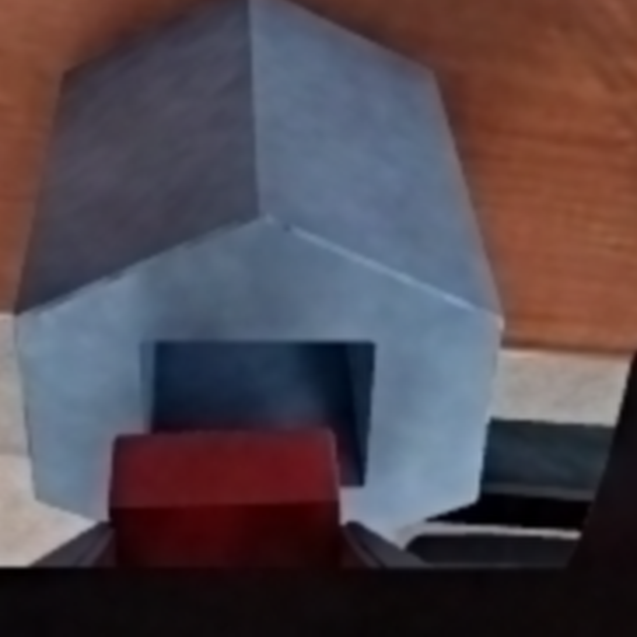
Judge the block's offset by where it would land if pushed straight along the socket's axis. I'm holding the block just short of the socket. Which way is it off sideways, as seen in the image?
Left.
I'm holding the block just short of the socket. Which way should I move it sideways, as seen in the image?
Right.
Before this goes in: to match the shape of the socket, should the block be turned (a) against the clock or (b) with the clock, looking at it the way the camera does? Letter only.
b
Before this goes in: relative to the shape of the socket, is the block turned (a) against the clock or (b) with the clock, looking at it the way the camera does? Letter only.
a
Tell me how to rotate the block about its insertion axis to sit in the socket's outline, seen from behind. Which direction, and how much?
Clockwise, 3 degrees
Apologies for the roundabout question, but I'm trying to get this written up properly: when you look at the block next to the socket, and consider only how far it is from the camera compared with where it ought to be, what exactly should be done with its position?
Move it closer to the camera
